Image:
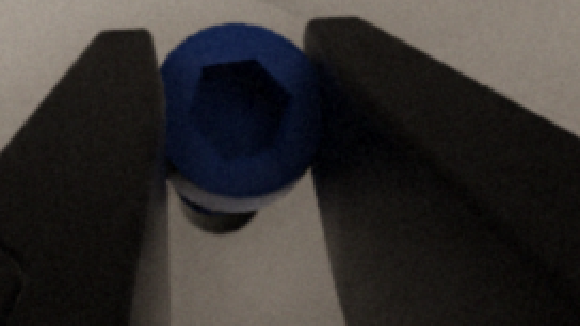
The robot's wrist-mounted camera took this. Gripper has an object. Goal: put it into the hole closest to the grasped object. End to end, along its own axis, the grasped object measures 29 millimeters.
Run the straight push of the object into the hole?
No. Tilt the object's top 3 deg left and 8 deg up in the image, pivoting on its lower end. Shift the object 0.6 mm right and 4.3 mm up in the image. Then slide it straight in.

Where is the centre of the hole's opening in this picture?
(218, 190)

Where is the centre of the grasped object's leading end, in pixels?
(214, 169)

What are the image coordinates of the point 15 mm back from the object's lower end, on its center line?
(226, 140)

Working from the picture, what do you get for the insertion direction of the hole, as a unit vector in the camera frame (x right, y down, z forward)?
[0.08, 0.48, 0.87]

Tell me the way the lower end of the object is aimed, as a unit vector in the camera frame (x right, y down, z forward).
[0.02, 0.36, 0.93]

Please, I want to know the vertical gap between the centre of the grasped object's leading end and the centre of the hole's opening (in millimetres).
22.2

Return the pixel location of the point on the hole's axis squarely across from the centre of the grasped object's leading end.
(219, 124)

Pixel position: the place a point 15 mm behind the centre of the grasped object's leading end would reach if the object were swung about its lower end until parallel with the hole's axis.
(214, 116)

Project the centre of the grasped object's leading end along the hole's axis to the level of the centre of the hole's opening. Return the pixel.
(214, 230)
